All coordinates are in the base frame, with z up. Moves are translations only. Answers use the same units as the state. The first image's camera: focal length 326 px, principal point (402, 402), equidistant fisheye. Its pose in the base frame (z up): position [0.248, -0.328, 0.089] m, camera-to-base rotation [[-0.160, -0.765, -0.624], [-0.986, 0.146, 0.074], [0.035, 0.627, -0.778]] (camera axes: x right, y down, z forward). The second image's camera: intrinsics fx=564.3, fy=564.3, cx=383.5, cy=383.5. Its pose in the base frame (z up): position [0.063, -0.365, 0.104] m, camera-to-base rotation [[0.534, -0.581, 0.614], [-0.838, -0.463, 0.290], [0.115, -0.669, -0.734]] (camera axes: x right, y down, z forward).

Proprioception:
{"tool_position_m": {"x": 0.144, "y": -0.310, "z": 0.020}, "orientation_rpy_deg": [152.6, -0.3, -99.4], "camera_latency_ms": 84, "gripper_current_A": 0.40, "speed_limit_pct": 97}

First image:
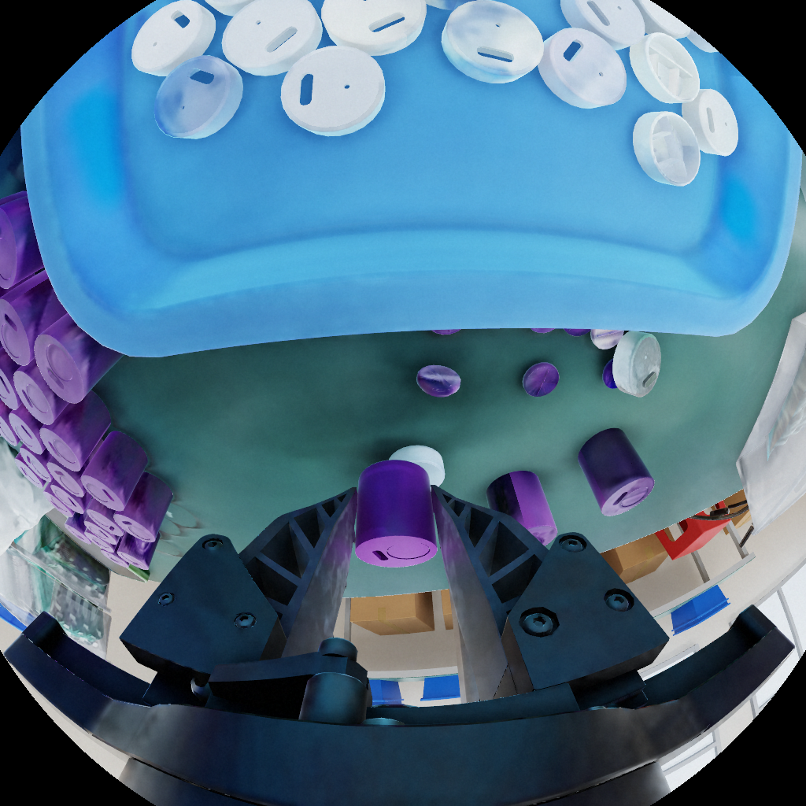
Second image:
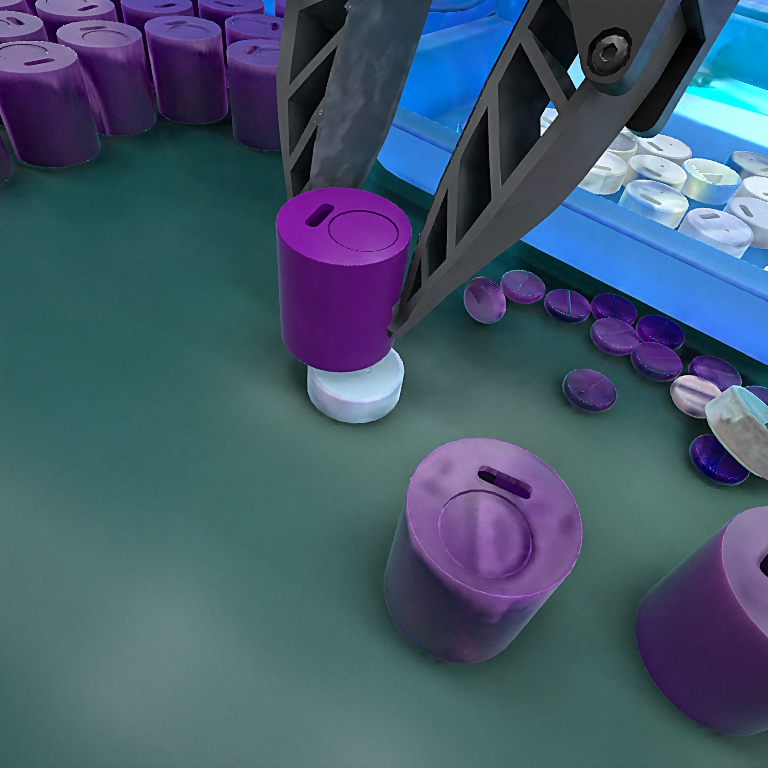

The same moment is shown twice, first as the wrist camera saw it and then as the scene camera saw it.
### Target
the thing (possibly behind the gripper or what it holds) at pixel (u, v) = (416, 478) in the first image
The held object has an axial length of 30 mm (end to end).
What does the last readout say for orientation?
[152.6, -0.3, -99.4]

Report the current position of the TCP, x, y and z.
{"x": 0.144, "y": -0.310, "z": 0.020}

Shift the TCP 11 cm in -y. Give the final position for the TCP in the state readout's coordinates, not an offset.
{"x": 0.144, "y": -0.420, "z": 0.020}
